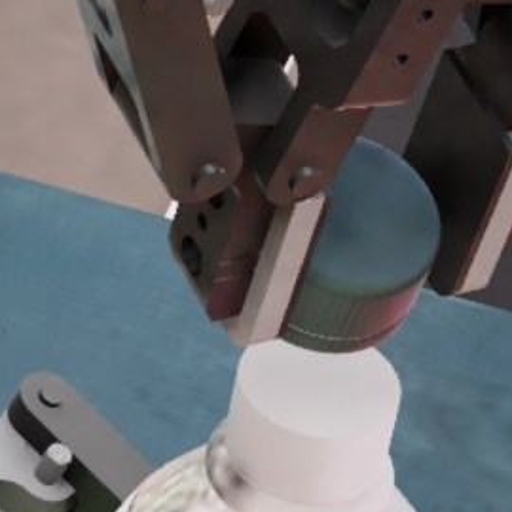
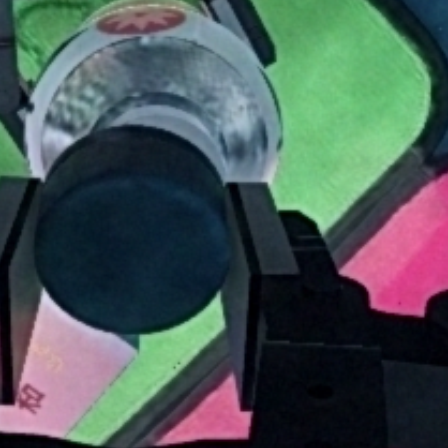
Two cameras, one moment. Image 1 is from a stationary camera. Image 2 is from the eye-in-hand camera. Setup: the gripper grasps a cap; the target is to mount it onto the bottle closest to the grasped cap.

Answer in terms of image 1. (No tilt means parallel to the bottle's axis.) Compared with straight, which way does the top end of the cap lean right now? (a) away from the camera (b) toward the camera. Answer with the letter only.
b

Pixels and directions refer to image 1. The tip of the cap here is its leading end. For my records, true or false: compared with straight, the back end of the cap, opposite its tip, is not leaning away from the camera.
True

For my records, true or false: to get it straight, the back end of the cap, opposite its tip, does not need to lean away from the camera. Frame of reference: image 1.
False

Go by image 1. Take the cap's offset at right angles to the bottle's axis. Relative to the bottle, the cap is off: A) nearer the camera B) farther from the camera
A

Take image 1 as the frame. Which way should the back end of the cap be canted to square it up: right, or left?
It should be canted left.

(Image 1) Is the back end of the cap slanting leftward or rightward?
It slants rightward.

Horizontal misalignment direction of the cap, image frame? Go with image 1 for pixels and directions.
left

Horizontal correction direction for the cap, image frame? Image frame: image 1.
right
